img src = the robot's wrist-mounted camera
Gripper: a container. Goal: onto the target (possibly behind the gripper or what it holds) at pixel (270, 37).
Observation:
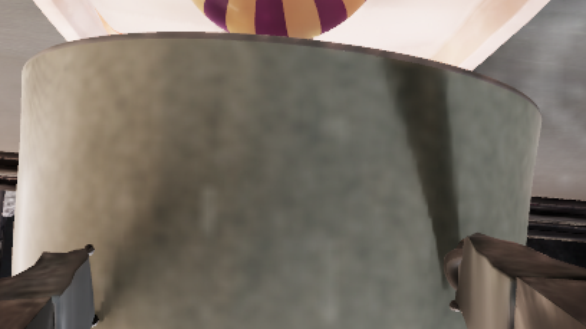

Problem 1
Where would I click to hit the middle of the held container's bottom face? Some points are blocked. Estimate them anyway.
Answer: (278, 103)
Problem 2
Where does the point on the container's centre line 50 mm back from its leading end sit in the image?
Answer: (261, 306)
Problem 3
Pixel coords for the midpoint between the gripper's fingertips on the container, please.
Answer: (270, 255)
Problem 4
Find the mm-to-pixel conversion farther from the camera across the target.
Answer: 1.1
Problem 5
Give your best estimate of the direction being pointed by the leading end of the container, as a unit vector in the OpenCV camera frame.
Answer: [0.09, -0.99, 0.14]
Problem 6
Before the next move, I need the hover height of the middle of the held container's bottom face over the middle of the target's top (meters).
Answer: 0.0178 m
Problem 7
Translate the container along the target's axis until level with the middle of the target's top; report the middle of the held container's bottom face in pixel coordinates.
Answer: (284, 34)
